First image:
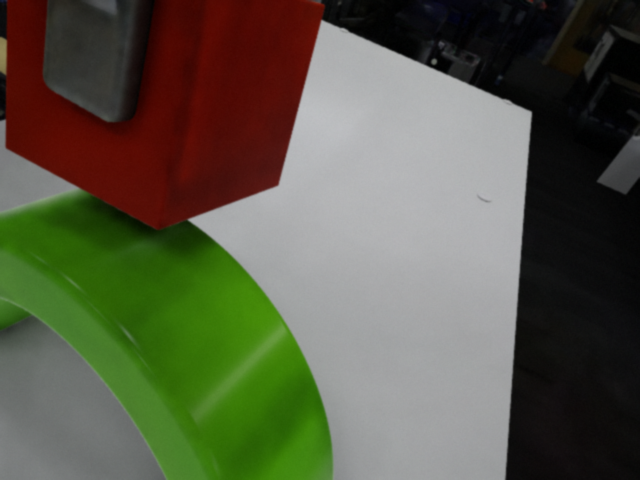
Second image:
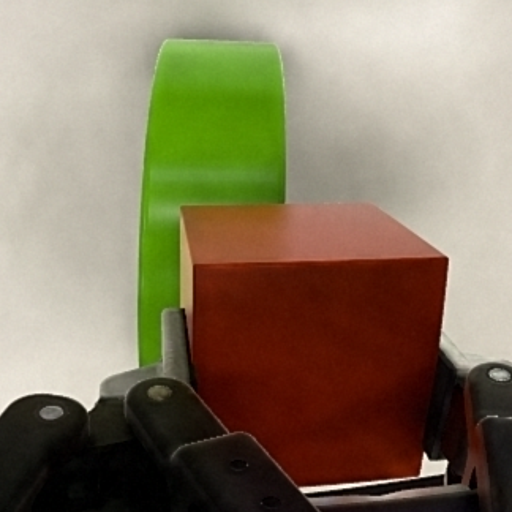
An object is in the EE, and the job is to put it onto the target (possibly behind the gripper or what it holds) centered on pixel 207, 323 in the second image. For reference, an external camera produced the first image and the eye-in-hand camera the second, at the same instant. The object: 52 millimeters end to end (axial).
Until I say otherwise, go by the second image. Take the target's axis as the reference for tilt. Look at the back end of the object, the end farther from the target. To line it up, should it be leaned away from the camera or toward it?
Away
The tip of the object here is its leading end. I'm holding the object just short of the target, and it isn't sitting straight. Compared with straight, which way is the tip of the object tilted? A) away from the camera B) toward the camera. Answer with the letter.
A
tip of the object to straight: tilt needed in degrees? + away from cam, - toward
-7°
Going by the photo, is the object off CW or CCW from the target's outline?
It's off 2° CCW.
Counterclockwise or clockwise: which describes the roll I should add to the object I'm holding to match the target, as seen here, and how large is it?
Clockwise, 2°.
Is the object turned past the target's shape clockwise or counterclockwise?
counterclockwise
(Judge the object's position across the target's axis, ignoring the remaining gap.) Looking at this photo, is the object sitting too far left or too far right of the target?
It's sitting too far right.
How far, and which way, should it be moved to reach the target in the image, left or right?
18.7 mm left
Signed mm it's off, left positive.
-18.7 mm
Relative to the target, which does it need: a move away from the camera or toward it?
away
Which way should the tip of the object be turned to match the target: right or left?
Right
